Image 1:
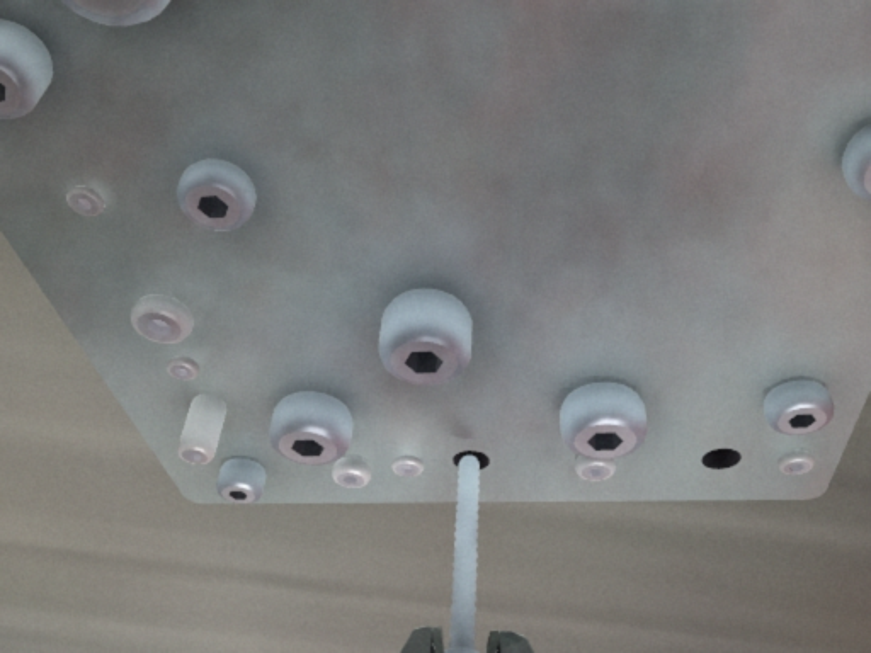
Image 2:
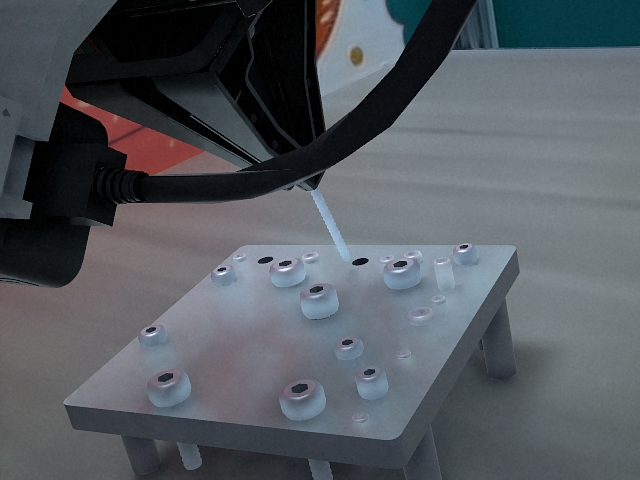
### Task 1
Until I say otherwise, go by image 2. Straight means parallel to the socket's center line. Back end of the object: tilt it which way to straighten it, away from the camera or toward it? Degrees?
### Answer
Away from the camera, 15°
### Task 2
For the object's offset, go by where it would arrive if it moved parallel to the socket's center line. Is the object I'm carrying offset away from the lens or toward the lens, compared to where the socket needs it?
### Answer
It's offset toward the lens.
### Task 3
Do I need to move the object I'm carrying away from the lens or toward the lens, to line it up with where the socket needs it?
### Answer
I need to move it away from the lens.
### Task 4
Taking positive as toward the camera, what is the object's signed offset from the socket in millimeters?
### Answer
+6.4 mm
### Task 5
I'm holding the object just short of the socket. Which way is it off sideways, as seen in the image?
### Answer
Left.
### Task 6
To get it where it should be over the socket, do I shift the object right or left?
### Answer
right
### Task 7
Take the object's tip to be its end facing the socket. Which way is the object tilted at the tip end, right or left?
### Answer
Right
